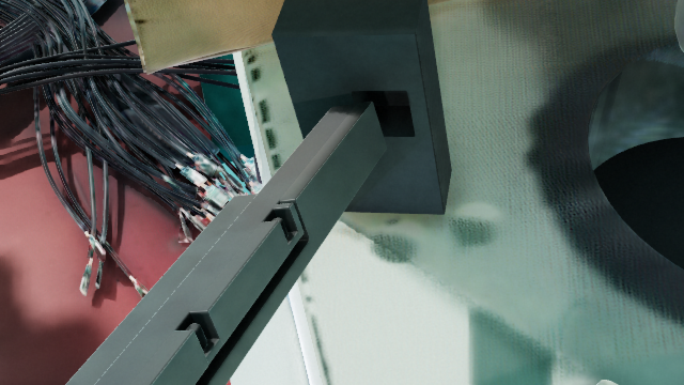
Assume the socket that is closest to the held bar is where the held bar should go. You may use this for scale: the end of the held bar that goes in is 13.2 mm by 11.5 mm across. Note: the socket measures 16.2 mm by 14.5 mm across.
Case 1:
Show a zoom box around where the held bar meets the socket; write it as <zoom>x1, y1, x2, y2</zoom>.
<zoom>190, 35, 540, 385</zoom>
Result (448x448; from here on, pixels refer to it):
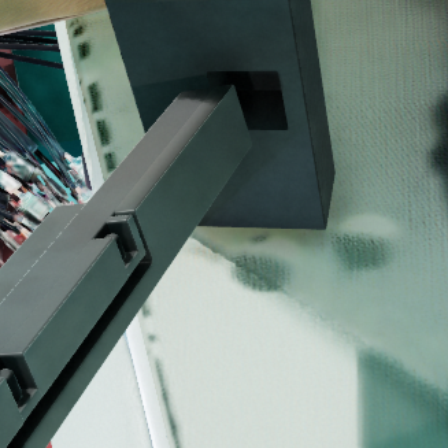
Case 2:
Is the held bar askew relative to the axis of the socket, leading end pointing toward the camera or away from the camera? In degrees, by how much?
15° away
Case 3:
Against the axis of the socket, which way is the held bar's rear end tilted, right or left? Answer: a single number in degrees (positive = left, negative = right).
12
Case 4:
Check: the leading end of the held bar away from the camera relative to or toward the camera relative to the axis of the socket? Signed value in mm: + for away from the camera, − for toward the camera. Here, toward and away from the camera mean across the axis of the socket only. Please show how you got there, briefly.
Leading end at (217, 117), socket at (248, 101)
Gap along the axis ≈ 9.1 mm
Pushed straight in, it lands at (225, 86)
Its miss has a component of 9.2 px toward the camera
Scale that way ≈ 3.56 px/mm
Offset = 9.2 / 3.56 = 2.6 mm
Final answer: -2.6
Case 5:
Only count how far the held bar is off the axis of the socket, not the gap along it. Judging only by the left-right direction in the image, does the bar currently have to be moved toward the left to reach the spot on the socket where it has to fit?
No
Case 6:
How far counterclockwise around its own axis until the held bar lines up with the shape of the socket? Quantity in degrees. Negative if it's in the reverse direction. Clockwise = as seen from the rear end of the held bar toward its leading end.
-12
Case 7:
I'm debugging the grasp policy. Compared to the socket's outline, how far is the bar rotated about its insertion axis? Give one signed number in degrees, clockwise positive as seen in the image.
-12°
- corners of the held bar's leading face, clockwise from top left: (180, 91), (234, 83), (253, 144), (200, 151)
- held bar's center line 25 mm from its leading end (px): (170, 179)
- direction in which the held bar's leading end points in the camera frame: [0.35, -0.49, 0.80]
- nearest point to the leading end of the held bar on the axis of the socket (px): (240, 133)
